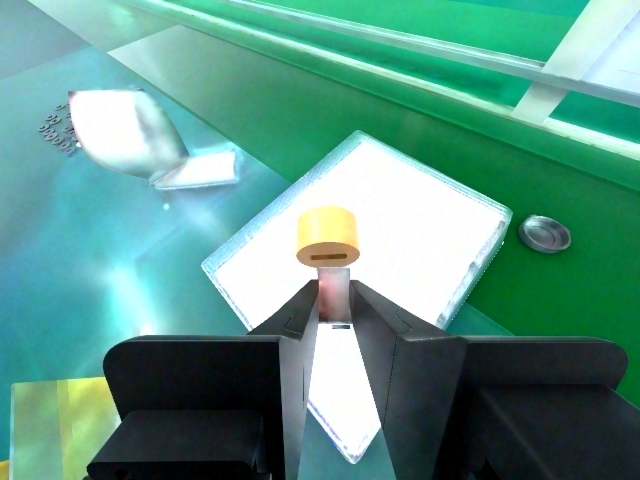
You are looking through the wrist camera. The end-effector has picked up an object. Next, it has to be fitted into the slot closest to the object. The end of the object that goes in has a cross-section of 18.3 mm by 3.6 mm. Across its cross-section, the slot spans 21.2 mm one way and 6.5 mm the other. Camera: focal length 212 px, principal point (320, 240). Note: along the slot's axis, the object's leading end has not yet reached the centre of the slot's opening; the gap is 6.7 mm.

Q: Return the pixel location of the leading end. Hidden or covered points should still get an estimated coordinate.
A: (332, 268)
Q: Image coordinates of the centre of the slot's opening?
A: (327, 257)
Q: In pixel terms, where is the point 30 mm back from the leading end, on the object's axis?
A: (334, 327)
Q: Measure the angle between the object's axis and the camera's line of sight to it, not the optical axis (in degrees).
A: 73°
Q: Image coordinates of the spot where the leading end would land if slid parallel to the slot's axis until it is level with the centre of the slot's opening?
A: (332, 256)
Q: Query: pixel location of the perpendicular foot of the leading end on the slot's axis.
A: (328, 268)
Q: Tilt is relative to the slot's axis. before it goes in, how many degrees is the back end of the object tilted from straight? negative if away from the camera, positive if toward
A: -5°
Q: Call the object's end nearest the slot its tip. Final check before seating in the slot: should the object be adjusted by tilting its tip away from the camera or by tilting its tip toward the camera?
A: It should be adjusted by tilting its tip 5° away from the camera.
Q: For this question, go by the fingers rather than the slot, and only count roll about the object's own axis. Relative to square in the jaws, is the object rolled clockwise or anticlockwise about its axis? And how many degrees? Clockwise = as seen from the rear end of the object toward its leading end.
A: Anticlockwise, 2°
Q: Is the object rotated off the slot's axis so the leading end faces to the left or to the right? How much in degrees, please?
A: Right, 1°
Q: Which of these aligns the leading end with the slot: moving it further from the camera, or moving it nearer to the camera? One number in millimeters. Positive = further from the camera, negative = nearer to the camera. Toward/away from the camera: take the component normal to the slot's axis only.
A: 0
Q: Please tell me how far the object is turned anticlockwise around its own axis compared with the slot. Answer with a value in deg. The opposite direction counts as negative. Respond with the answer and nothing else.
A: -5
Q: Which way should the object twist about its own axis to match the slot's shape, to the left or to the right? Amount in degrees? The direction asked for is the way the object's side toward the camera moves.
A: Left, 5°
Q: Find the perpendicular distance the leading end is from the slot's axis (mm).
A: 2 mm
